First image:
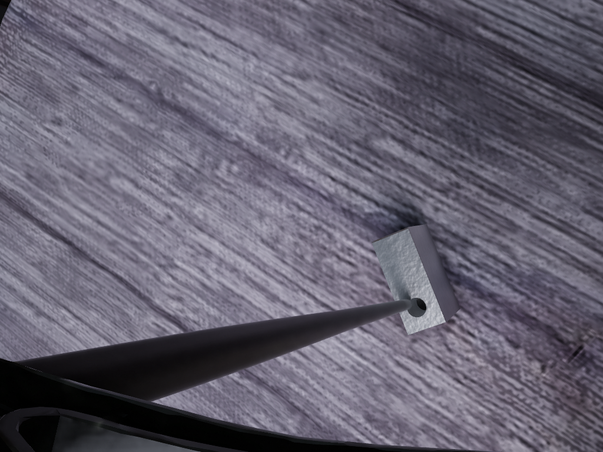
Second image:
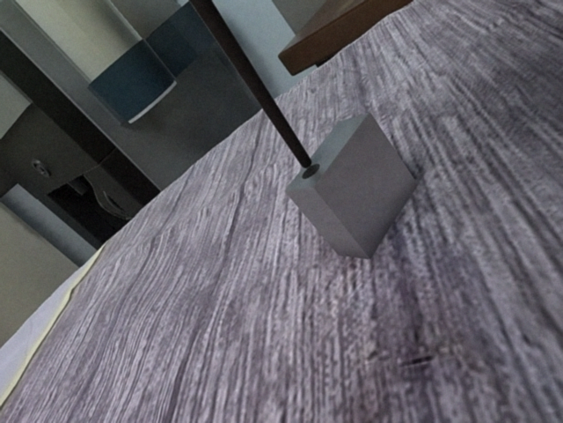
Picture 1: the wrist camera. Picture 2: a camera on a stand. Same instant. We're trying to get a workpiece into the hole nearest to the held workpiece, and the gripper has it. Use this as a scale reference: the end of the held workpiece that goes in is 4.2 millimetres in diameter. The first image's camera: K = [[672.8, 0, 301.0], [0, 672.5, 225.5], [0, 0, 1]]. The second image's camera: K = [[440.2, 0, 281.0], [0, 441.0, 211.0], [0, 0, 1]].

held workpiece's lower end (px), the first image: (407, 304)
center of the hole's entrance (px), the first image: (416, 307)
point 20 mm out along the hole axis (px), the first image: (403, 316)
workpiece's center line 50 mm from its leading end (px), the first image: (367, 314)
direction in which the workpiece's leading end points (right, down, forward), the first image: [0.37, 0.05, 0.93]
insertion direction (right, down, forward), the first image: [0.37, -0.03, 0.93]
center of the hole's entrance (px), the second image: (310, 171)
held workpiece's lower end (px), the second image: (308, 165)
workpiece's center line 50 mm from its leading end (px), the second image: (217, 26)
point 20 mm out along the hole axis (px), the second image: (273, 123)
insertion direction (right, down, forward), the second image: [0.60, 0.69, 0.41]
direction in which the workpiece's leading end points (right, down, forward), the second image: [0.54, 0.75, 0.39]
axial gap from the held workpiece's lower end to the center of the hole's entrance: 0.8 mm
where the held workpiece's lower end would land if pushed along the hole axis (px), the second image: (309, 167)
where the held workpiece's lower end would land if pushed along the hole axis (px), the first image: (407, 304)
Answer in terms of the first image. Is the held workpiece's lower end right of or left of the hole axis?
left
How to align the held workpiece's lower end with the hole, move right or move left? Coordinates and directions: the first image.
right
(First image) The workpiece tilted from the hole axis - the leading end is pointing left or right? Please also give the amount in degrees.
0 degrees
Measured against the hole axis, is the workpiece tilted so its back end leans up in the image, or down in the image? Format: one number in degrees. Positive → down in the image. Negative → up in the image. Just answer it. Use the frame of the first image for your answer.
-5
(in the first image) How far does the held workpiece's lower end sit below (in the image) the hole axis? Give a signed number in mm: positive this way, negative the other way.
-1.1
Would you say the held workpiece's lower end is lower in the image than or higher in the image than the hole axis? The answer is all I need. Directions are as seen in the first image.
higher
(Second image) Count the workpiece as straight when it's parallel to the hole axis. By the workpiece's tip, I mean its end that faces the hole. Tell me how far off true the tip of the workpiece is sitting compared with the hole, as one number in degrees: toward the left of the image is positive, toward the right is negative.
5°
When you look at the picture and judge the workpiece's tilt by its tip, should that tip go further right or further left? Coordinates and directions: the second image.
The tip should go further right.
